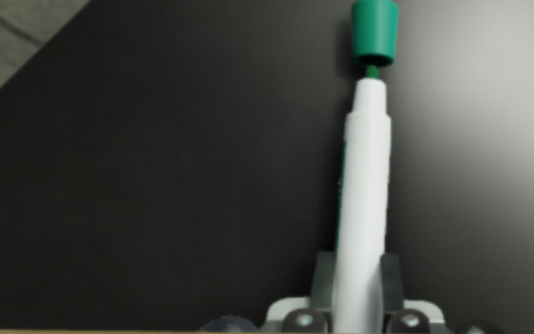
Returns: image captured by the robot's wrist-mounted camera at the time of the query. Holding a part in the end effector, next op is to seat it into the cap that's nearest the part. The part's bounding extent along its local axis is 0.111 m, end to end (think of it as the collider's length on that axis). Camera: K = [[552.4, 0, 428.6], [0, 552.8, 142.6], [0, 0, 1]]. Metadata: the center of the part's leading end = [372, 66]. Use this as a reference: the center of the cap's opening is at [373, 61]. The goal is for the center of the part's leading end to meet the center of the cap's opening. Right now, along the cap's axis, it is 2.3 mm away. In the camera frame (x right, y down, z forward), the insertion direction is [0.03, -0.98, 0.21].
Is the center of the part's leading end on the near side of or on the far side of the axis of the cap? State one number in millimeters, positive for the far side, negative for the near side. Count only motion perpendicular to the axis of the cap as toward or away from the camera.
0
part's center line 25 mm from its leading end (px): [368, 127]
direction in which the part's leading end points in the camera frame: [0.04, -0.97, 0.23]
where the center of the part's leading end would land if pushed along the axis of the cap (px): [372, 60]
